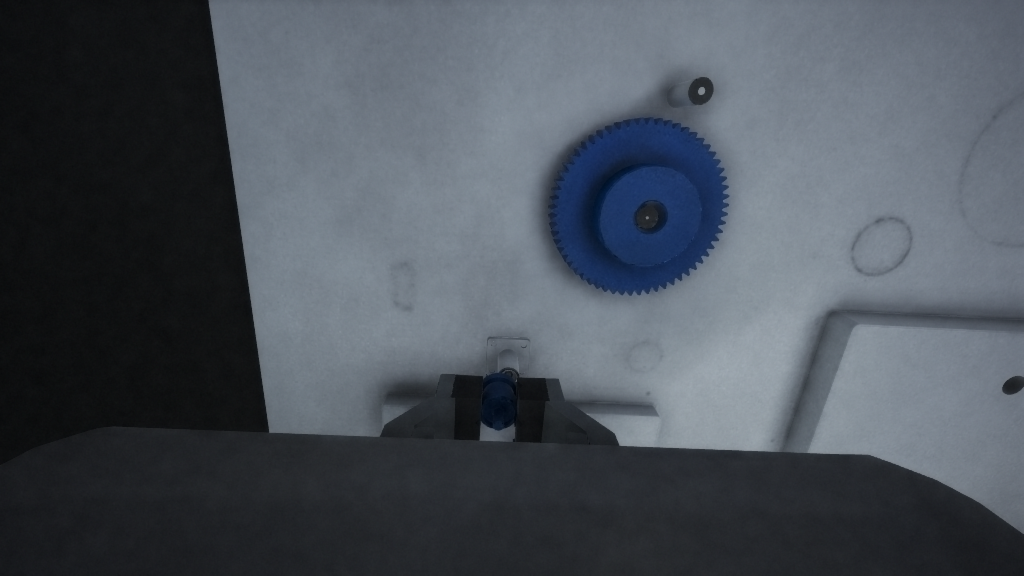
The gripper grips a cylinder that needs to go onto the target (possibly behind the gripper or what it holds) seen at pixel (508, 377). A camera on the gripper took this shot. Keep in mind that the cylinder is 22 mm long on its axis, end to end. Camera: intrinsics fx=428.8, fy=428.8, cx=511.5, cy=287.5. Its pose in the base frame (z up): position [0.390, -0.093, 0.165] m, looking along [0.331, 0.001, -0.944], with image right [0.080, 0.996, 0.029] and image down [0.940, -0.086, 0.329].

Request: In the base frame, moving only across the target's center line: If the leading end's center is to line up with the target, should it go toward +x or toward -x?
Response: -x
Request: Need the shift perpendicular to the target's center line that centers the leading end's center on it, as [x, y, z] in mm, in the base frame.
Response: [-1.5, 4.1, 0.0]
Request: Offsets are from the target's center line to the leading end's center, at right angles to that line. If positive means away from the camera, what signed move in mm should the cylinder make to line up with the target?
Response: -1.8 mm
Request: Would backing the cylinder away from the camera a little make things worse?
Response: Yes
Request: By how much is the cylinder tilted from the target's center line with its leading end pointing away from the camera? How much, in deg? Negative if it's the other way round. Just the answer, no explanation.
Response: 1
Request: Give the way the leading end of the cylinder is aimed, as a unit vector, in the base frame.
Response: [0.02, 0.00, -1.00]
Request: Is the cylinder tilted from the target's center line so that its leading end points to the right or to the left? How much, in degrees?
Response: 0 degrees
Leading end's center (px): (498, 389)
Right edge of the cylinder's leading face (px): (517, 388)
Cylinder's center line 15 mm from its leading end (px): (498, 413)
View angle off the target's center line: 31 degrees
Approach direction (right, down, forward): [-0.03, -0.33, 0.94]
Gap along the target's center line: 4.8 mm
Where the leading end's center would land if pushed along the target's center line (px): (498, 382)
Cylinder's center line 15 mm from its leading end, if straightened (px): (498, 413)
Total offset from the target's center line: 4.3 mm
